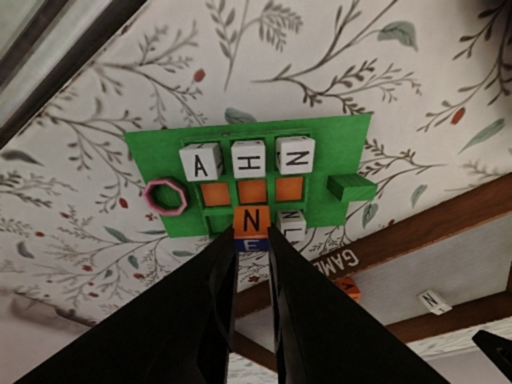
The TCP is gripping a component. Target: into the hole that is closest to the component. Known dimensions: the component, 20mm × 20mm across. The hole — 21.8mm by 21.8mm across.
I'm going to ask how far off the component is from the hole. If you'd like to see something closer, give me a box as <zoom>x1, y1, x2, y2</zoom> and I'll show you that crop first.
<zoom>190, 140, 310, 260</zoom>
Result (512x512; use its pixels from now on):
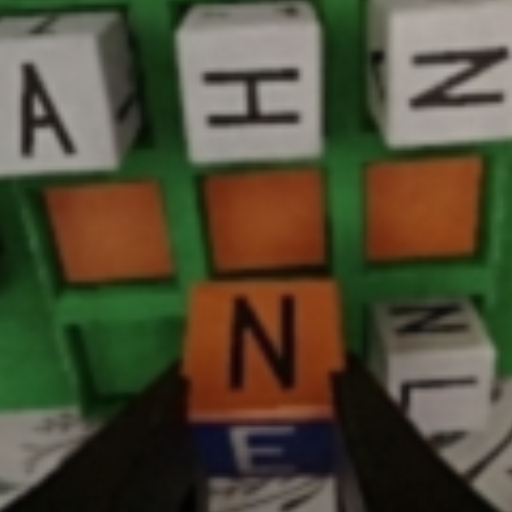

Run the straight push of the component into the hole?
No. Tilt the component's tail end 21° nearer to the camera, pivoting on its leading end. Then guide it straight in.

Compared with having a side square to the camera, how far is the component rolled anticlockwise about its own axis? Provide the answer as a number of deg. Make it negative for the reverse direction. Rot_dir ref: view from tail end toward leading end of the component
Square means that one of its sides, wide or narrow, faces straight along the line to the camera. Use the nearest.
3
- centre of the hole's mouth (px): (266, 231)
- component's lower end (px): (267, 317)
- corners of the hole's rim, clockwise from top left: (194, 177), (328, 167), (332, 280), (210, 289)
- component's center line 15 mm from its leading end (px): (266, 413)
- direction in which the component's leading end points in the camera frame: [0.00, -0.74, 0.67]
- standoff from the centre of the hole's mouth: 26 mm
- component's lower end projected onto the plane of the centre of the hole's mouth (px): (266, 232)
